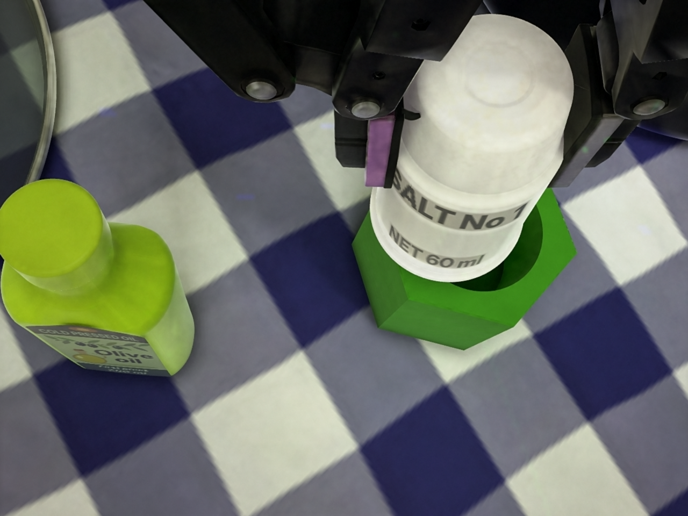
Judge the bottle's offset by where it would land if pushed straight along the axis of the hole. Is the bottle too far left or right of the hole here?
left

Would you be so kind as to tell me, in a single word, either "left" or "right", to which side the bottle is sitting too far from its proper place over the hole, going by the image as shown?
left

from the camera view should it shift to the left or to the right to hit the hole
to the right

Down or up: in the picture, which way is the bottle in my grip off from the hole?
down

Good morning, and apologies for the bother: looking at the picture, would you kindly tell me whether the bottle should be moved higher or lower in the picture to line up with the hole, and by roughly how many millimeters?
Higher, by 4 mm

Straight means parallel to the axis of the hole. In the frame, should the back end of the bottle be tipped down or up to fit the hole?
down

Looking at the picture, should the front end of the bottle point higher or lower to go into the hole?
higher

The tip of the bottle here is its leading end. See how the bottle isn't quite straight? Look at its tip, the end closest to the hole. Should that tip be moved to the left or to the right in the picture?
Left

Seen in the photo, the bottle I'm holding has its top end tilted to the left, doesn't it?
Yes
